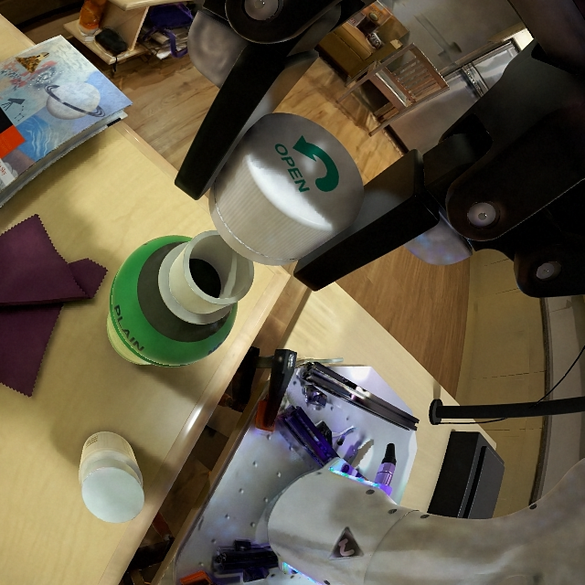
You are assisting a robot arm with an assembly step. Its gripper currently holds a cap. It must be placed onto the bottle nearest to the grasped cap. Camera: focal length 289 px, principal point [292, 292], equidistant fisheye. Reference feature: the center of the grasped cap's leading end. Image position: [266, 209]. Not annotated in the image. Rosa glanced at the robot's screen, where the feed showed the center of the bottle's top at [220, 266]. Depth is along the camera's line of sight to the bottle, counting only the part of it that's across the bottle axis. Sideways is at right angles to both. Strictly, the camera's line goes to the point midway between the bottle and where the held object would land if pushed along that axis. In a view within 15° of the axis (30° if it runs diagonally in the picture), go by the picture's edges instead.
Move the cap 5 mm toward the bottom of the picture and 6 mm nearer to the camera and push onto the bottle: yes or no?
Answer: No. Tilt the cap's back end 4 degrees toward the bottom of the picture and 3 degrees further from the camera, pivoting on its leading end. Then make that move, and guide it straight on.

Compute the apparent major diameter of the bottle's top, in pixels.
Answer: 78 px

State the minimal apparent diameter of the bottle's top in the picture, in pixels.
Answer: 68 px

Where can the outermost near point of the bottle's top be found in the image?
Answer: [192, 290]

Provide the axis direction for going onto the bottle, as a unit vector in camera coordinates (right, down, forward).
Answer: [-0.60, 0.21, 0.78]

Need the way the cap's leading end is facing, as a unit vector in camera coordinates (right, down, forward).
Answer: [-0.52, 0.23, 0.82]

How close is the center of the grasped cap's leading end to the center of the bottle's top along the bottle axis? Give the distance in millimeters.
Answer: 27 mm

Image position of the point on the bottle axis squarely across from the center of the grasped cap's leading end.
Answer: [264, 234]

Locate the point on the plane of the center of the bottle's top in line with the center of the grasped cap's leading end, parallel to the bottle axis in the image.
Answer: [223, 245]

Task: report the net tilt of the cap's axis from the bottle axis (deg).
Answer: 5 degrees
